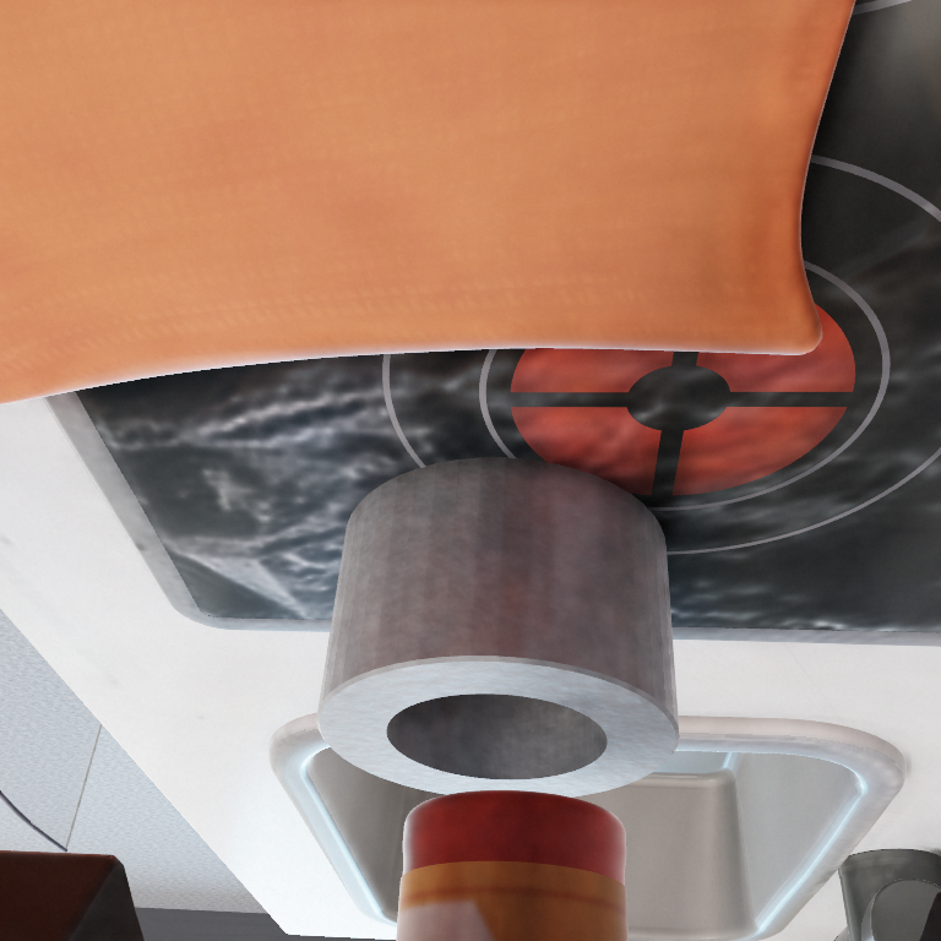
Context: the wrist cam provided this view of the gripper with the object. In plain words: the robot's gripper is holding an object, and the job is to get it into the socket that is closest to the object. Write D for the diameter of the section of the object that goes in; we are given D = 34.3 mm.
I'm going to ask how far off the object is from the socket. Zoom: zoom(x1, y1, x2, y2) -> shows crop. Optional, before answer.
zoom(290, 491, 740, 941)
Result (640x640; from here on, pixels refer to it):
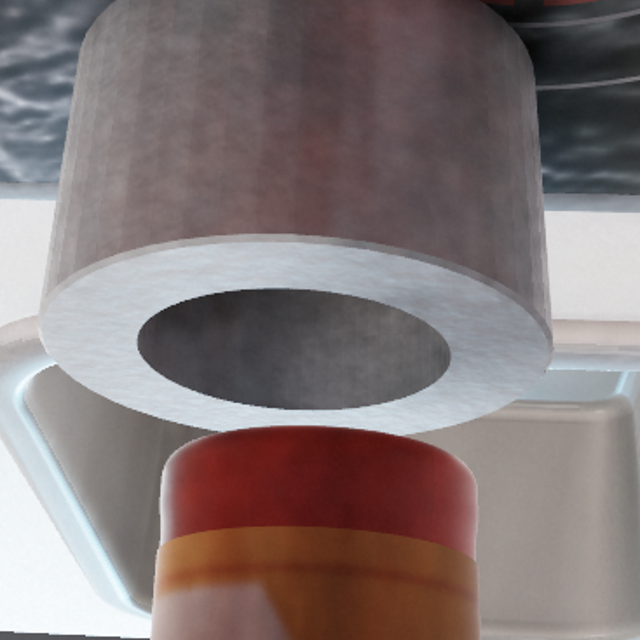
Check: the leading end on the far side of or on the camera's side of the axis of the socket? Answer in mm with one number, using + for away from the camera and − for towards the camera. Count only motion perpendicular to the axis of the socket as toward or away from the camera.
-4
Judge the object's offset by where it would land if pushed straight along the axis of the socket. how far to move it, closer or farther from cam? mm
farther, 4 mm
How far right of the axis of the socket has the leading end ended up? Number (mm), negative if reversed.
3
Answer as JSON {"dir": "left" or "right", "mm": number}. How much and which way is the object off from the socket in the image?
{"dir": "right", "mm": 3}
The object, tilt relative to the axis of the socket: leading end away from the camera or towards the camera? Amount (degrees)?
Towards, 3 degrees
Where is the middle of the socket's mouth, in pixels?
(293, 354)
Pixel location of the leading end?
(319, 462)
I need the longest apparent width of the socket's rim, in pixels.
314 px
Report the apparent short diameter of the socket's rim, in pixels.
121 px
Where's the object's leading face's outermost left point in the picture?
(166, 455)
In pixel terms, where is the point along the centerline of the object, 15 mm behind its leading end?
(315, 609)
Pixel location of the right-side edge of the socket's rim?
(451, 362)
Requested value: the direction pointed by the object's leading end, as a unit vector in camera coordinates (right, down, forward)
[0.05, -0.83, 0.56]
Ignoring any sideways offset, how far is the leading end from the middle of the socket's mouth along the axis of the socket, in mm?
14 mm
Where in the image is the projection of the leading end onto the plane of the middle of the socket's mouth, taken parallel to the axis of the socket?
(323, 343)
